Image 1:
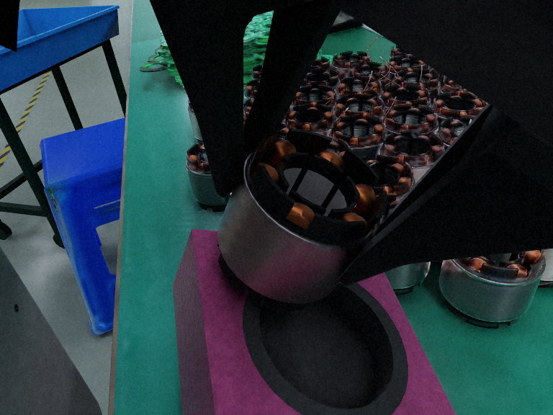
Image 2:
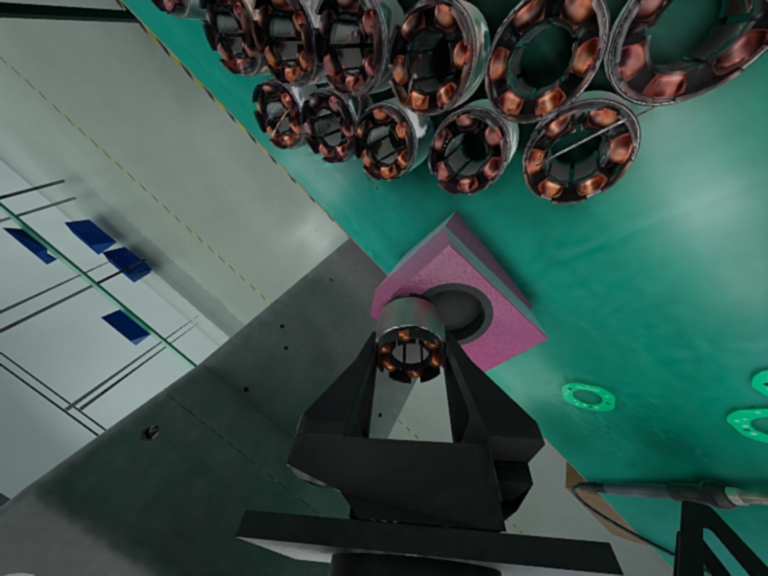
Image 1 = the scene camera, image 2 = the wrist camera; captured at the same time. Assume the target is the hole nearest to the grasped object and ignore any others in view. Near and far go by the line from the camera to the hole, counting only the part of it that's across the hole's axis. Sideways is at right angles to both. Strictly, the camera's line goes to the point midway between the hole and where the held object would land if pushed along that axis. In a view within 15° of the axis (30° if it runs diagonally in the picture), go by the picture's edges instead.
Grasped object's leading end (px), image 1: [273, 260]
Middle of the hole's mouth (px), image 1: [328, 333]
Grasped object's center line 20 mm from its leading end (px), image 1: [296, 221]
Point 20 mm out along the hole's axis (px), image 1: [356, 299]
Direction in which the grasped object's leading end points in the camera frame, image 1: [-0.36, 0.69, 0.63]
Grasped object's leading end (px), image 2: [410, 316]
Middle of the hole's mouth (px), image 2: [450, 317]
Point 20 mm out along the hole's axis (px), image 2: [453, 336]
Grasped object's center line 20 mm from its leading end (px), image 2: [410, 336]
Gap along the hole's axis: 7 mm
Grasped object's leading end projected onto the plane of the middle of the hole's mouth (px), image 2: [410, 310]
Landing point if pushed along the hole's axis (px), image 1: [267, 271]
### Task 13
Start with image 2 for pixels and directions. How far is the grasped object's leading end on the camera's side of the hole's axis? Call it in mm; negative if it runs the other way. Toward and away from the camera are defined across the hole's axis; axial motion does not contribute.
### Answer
9
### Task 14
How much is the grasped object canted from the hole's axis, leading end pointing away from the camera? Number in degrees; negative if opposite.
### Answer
-1.2
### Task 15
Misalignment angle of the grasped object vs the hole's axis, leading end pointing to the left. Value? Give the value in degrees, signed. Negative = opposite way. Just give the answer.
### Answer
0.7
